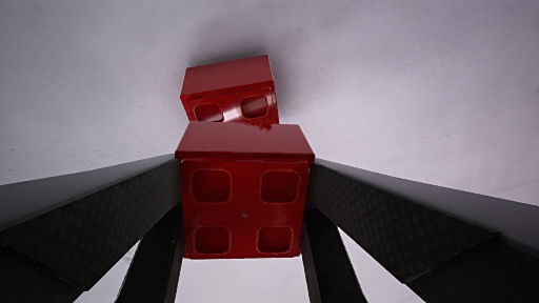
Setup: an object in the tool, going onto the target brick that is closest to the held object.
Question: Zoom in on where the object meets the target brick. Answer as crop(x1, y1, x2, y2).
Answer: crop(140, 20, 370, 250)
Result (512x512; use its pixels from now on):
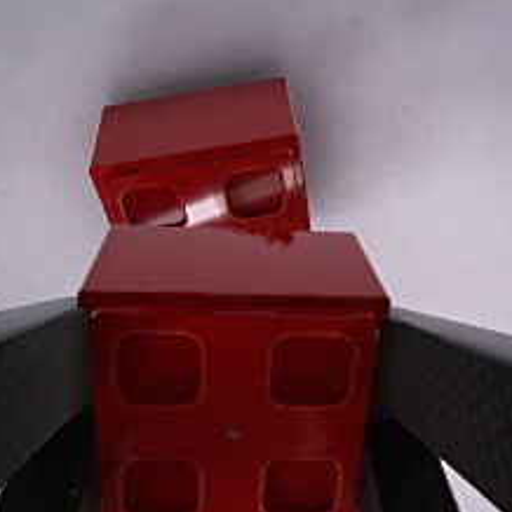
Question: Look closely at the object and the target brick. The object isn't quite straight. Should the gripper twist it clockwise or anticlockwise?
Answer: anticlockwise
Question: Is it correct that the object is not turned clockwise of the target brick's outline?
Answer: No
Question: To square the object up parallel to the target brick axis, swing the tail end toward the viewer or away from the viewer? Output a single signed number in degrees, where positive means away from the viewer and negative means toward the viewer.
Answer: 18
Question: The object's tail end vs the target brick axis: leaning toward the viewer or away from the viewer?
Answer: Toward
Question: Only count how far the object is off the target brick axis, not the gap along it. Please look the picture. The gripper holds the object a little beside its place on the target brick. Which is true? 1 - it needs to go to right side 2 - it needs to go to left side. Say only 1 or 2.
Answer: 2
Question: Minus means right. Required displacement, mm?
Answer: 2 mm
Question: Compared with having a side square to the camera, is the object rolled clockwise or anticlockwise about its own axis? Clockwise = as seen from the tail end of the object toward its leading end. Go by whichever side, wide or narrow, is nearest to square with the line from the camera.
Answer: Clockwise
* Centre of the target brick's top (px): x=214, y=242
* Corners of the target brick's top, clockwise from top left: x=96, y=181, x=293, y=149, x=312, y=291, x=150, y=318
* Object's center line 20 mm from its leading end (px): x=233, y=427
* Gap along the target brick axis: 21 mm
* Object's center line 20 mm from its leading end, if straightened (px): x=238, y=465
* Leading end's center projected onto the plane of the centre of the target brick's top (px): x=226, y=241
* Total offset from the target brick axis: 2 mm
